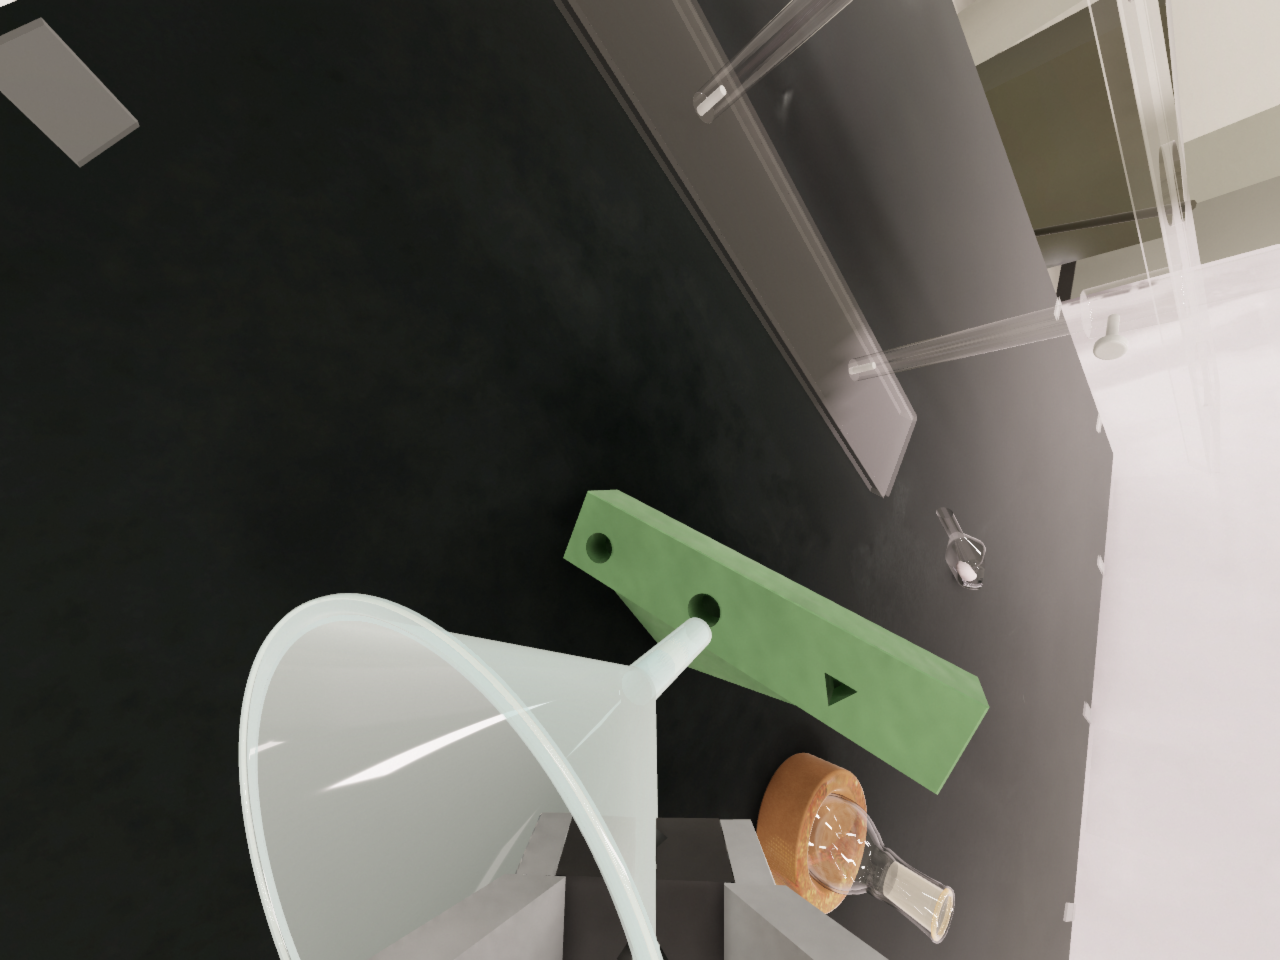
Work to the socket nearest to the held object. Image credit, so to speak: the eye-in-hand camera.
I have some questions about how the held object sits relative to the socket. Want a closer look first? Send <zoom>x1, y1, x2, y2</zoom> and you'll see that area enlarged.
<zoom>610, 570, 740, 700</zoom>
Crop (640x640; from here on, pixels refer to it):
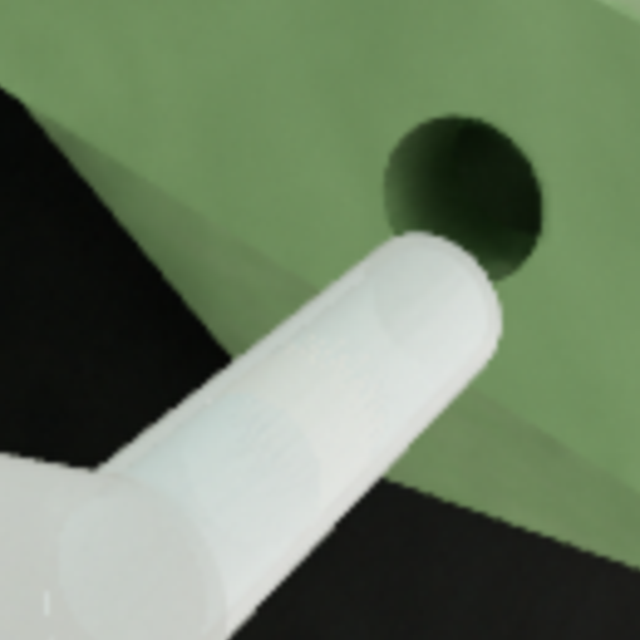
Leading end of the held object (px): (429, 307)
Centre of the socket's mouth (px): (461, 200)
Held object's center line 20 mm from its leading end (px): (298, 427)
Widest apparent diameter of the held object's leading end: 158 px
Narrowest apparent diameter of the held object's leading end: 128 px
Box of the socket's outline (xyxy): [383, 115, 542, 285]
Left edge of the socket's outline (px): (382, 190)
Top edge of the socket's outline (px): (461, 115)
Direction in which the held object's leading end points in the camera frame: [0.50, -0.09, 0.86]
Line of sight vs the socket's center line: 25°
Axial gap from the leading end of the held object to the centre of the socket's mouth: 14 mm
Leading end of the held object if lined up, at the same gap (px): (388, 249)
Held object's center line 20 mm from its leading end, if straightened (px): (307, 399)
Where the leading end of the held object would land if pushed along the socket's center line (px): (500, 253)
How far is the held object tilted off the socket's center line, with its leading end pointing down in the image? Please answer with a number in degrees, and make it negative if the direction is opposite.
-5
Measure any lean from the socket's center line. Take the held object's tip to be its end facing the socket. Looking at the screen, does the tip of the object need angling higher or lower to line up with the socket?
Lower
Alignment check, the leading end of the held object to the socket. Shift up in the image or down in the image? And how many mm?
3 mm up
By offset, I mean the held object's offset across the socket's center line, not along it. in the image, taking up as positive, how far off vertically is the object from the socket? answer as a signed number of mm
-3 mm
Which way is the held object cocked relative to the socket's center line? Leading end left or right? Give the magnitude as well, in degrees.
2° right
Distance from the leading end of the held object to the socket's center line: 5 mm
